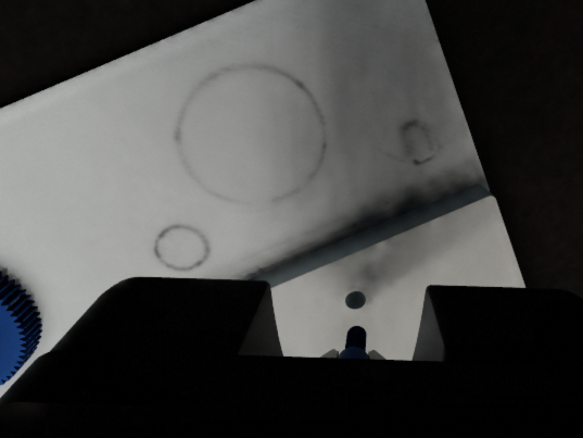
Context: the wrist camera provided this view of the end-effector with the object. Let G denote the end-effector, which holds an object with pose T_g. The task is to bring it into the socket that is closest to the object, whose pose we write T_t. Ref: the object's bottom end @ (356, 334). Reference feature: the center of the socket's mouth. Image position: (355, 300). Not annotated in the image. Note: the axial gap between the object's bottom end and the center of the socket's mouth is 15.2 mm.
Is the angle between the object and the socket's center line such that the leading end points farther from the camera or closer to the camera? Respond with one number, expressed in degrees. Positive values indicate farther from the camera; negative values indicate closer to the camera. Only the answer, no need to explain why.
11
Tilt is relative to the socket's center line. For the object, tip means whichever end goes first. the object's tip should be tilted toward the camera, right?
yes
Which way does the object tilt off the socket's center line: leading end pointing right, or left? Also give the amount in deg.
Right, 8°
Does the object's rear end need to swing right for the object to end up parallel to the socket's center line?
Yes
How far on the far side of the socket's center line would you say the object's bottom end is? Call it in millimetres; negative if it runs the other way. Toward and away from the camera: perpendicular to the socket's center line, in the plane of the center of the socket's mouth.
4.2
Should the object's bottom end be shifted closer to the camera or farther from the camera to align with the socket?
Closer
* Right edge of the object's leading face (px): (366, 333)
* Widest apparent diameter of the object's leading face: 20 px
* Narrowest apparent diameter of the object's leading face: 18 px
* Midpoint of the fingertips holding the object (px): (351, 360)
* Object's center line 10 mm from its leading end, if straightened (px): (359, 354)
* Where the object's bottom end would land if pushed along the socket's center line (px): (353, 308)
